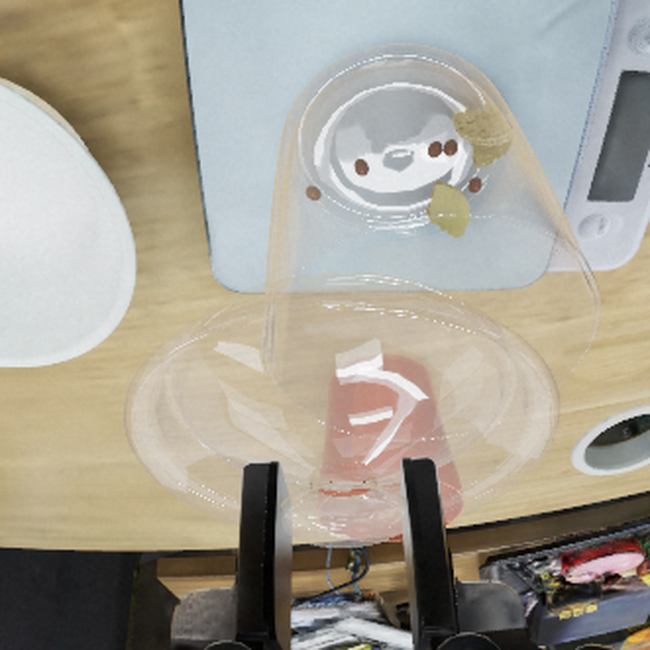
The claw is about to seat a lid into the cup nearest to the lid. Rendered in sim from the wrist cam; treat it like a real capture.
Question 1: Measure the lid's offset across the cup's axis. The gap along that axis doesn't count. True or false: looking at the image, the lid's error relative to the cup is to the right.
False
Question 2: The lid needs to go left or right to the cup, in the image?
Right
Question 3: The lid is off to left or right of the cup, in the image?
Left
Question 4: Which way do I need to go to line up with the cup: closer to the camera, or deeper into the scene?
Deeper into the scene.
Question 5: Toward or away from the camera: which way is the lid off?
Toward the camera
